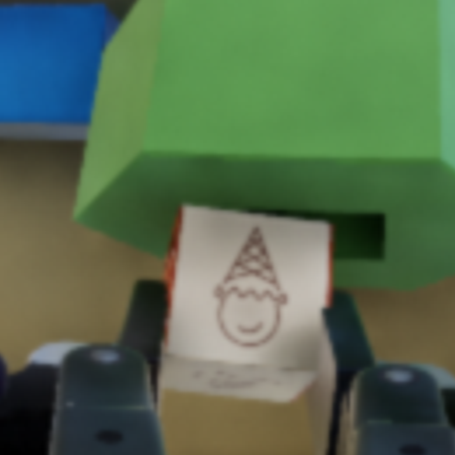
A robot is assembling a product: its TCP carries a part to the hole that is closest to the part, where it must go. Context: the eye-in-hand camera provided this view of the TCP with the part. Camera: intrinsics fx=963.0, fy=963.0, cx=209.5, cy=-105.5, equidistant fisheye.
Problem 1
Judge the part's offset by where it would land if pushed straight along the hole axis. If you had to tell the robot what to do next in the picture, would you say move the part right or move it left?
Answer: I'd say move it right.
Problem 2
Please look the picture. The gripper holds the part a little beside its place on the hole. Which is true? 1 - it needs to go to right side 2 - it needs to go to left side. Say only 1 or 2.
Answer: 1
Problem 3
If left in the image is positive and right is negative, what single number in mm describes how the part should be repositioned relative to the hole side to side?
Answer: -11.3 mm
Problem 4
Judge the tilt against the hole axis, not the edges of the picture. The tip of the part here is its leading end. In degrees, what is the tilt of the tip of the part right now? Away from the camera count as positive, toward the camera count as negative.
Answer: +4°
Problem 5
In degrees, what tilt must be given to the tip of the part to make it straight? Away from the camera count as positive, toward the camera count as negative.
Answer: -4°
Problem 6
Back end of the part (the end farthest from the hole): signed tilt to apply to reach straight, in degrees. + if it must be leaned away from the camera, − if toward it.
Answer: 4°
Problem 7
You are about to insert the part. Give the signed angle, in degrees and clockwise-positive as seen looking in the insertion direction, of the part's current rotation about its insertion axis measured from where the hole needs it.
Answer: +15°
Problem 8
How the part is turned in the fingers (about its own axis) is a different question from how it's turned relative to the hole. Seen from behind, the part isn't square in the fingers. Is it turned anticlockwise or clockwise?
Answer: clockwise
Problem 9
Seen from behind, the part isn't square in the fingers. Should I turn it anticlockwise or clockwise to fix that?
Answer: anticlockwise
